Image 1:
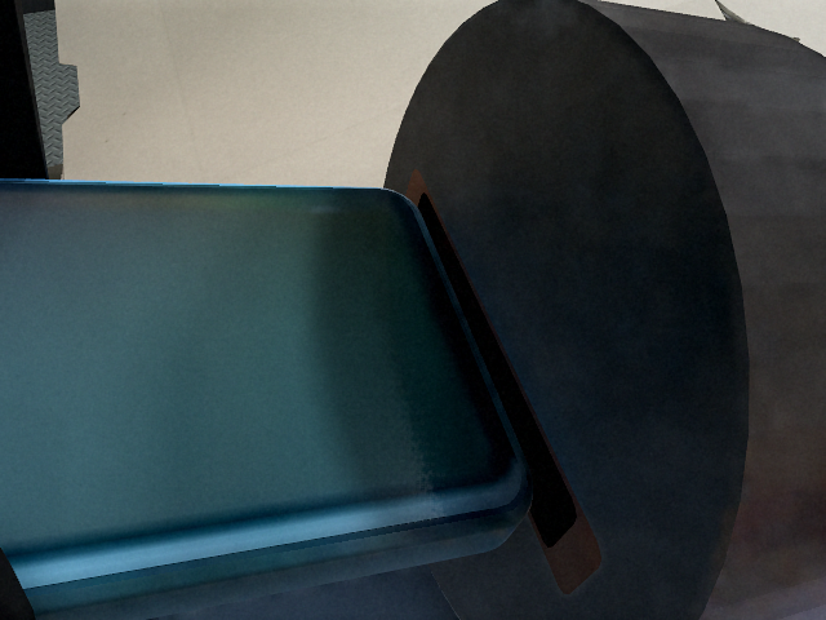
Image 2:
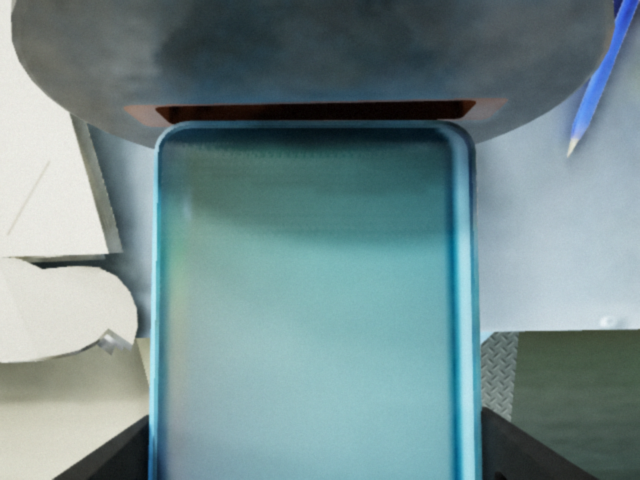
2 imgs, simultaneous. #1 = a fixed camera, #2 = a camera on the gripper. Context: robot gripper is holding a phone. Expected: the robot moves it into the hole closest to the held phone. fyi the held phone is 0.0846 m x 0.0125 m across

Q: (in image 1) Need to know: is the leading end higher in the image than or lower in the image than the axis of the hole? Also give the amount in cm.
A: higher, 0.11 cm
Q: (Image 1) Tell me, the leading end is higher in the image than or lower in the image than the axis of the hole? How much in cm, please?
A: higher, 0.11 cm
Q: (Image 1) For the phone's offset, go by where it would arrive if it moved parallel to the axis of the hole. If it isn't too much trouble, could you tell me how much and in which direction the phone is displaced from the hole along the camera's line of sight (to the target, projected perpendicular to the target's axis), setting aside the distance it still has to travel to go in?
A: 1.3 mm toward the camera
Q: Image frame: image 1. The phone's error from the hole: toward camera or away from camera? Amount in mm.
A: Toward camera, 1.3 mm.
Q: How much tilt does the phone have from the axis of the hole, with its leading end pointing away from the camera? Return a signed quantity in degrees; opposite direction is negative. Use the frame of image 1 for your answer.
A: -1
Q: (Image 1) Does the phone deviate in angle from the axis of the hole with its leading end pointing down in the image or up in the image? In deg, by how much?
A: 0 degrees
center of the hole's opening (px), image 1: [476, 342]
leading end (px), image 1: [461, 338]
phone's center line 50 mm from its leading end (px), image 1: [209, 355]
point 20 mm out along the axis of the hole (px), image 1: [387, 349]
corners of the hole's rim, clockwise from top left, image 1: [423, 187], [580, 517], [547, 551], [409, 230]
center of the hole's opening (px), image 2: [315, 113]
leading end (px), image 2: [315, 125]
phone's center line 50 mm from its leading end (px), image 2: [315, 309]
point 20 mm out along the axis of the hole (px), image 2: [317, 184]
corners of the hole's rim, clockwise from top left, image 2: [151, 106], [479, 99], [461, 119], [171, 124]
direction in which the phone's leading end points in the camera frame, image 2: [0.00, -1.00, 0.05]
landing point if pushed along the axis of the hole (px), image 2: [315, 110]
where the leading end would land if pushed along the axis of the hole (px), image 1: [478, 337]
